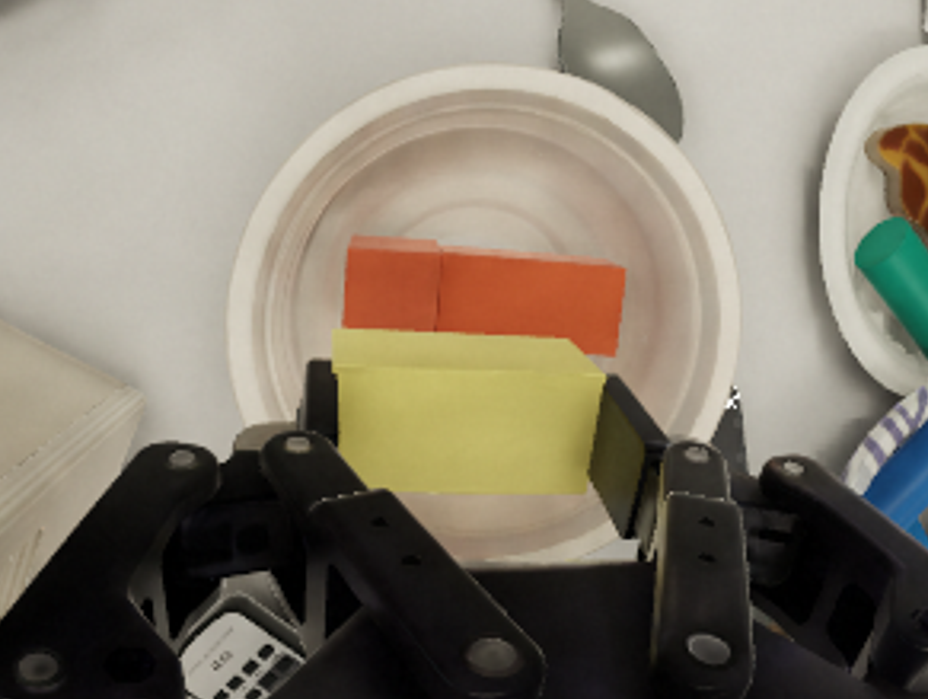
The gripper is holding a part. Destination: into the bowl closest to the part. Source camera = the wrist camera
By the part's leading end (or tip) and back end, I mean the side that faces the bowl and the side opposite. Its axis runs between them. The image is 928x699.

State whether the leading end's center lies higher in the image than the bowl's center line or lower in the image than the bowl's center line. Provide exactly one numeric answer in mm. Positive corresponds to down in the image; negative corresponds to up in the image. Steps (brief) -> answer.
Leading end at (447,388), bowl at (497,335)
Gap along the axis ≈ 26.9 mm
Pushed straight in, it lands at (438,366)
Its miss has a component of 31.2 px down in the image
Scale that way ≈ 3.46 px/mm
Offset = 31.2 / 3.46 = 9.0 mm
Answer: 9.0

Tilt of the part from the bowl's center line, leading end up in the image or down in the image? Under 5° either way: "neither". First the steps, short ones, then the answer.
Leading end at (447,388)
20 mm back along its center line: (461,418)
If it were straight, that would be at (456,409)
The difference has a component of 9.8 px down in the image
At about 4.28 px/mm, that's 9.8 / 4.28 = 2.3 mm
Its back end leans asin(2.3 / 20) = 7° that way, so its leading end points up in the image
Answer: up

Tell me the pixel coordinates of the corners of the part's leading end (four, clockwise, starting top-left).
(331,326), (568,337), (552,443), (326,437)

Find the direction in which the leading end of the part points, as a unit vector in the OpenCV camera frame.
[-0.07, -0.27, 0.96]

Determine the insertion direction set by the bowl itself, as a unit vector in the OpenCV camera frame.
[-0.01, -0.16, 0.99]
